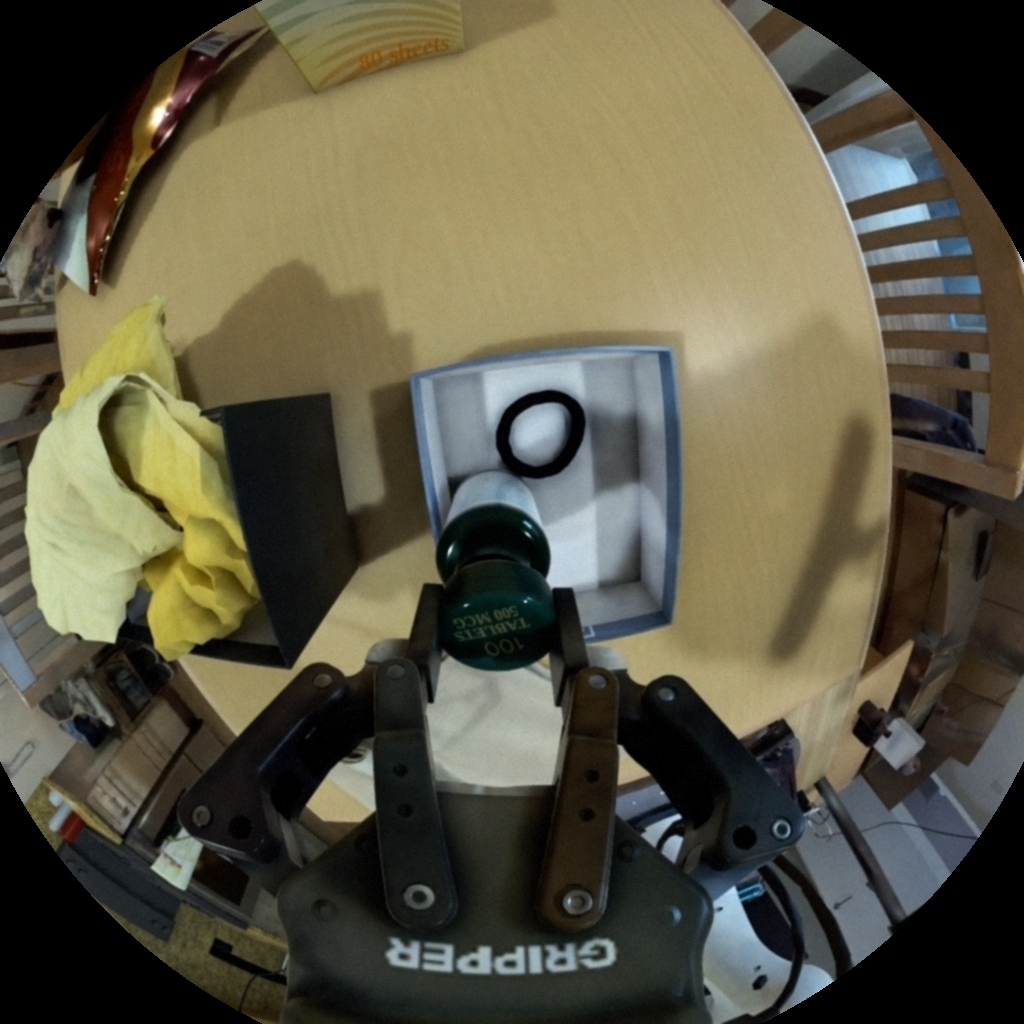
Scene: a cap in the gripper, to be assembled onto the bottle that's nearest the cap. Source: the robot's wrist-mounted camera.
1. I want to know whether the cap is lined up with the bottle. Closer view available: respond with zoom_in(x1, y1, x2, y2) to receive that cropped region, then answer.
zoom_in(390, 470, 590, 670)
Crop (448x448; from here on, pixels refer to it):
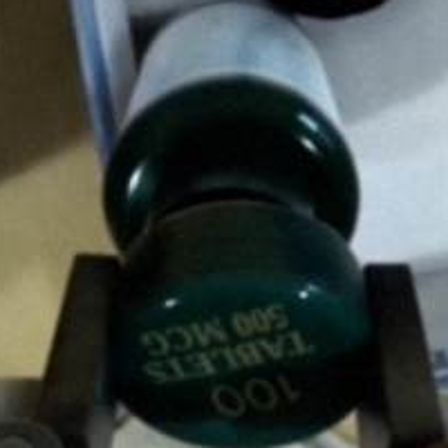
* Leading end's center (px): (240, 294)
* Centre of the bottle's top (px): (230, 271)
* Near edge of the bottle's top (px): (230, 186)
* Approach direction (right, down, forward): [-0.04, -0.31, 0.95]
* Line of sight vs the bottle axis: 29.6 degrees
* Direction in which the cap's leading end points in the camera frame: [-0.03, -0.53, 0.85]
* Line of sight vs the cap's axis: 45.0 degrees
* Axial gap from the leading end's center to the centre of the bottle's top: 8 mm
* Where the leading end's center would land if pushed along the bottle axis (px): (240, 269)
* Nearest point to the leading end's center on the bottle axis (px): (229, 296)
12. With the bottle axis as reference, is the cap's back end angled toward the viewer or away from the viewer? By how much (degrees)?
13.9 degrees away
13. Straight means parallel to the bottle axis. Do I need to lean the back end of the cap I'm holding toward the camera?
Yes.
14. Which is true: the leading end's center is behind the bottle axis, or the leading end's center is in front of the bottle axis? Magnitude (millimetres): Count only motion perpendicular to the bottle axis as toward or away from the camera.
0 mm
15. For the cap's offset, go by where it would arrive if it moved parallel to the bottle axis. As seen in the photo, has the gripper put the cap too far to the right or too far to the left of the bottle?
It has put it too far to the right.
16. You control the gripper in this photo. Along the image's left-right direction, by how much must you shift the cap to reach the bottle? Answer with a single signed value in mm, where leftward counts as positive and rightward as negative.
+2 mm
